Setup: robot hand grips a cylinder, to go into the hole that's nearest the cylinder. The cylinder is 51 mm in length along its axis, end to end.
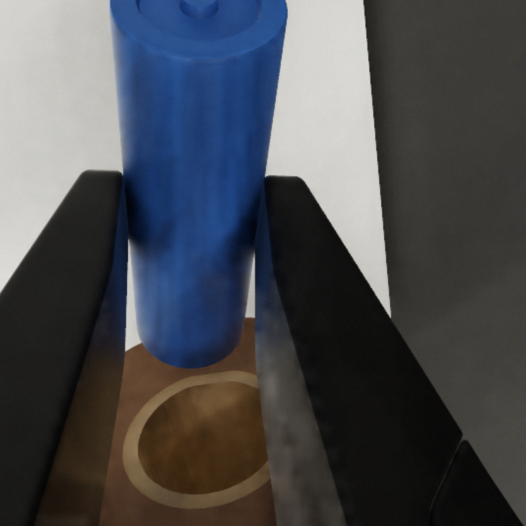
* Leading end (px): (190, 326)
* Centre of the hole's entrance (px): (208, 433)
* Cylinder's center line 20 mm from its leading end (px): (193, 235)
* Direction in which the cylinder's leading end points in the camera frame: [-0.08, 0.52, 0.85]
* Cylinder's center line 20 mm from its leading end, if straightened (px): (152, 203)
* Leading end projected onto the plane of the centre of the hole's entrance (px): (209, 388)

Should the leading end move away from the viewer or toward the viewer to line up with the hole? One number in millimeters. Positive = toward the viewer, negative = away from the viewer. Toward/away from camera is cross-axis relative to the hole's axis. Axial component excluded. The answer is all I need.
8.8

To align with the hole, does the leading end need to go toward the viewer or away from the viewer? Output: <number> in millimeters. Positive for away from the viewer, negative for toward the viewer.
-8.8

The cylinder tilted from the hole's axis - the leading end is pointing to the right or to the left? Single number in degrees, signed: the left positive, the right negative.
10

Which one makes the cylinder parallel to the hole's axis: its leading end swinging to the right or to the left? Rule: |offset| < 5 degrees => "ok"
Right

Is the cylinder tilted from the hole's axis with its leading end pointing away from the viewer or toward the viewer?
Away

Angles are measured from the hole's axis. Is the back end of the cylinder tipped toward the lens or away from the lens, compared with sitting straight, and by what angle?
Toward the lens, 21°
